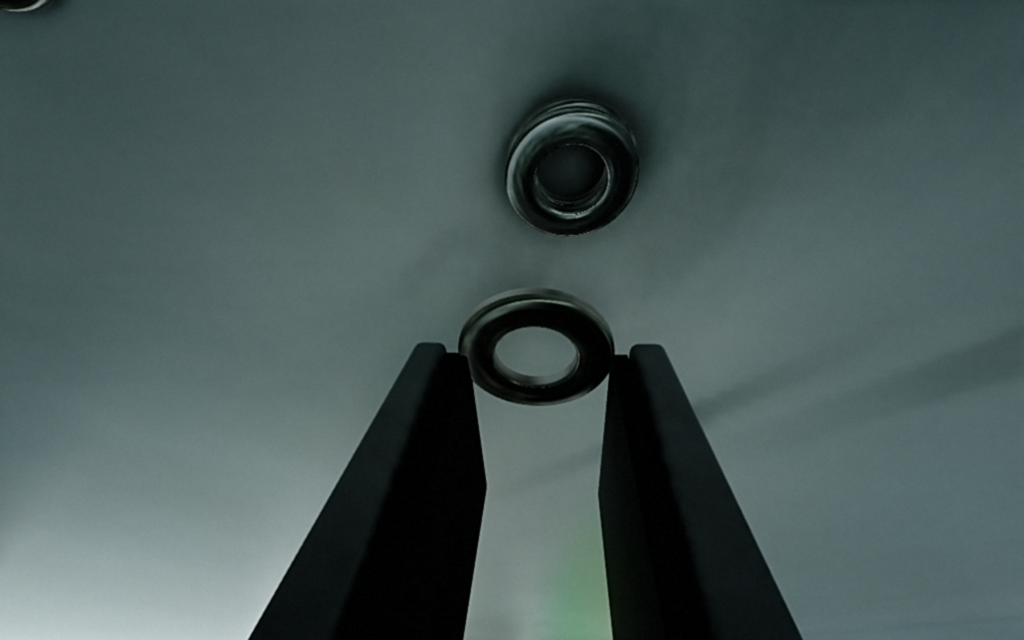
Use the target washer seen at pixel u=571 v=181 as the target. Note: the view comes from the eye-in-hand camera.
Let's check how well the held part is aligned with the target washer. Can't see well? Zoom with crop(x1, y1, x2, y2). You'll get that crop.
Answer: crop(280, 10, 800, 530)
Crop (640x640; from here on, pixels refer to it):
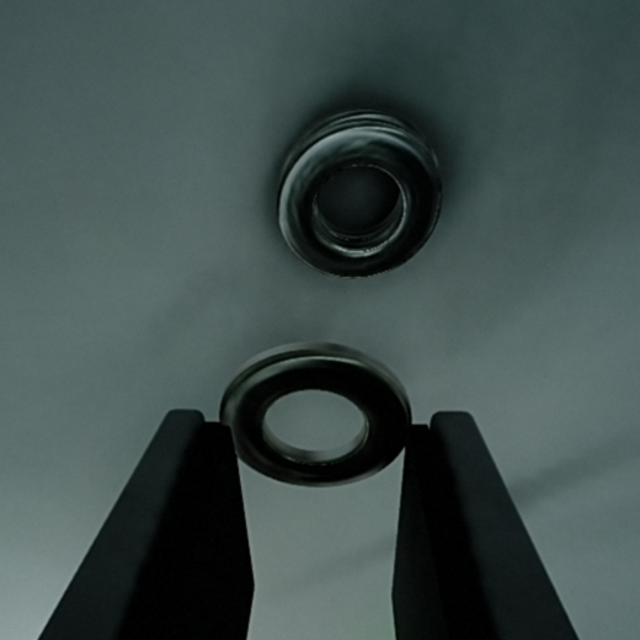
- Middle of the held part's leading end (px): [314, 416]
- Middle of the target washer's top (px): [358, 211]
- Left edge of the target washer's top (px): [276, 218]
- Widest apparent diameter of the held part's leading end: 188 px
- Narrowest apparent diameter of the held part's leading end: 135 px
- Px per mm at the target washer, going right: 8.5
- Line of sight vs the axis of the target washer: 27 degrees
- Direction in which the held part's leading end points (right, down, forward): [0.07, -0.65, 0.75]
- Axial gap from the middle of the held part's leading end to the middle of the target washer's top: 0.0223 m
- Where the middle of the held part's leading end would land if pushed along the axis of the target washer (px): [315, 292]
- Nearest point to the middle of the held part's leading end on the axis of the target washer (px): [372, 330]
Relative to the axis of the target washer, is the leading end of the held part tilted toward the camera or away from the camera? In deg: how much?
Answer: 4 degrees away
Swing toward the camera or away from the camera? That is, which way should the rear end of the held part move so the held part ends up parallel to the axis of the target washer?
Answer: Away
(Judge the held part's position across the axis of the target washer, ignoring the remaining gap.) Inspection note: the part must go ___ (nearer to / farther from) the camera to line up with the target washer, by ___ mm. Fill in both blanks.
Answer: Nearer to, 11.2 mm
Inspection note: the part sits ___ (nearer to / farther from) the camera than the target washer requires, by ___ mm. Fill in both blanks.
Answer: Farther from, 11.2 mm
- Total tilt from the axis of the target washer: 5 degrees
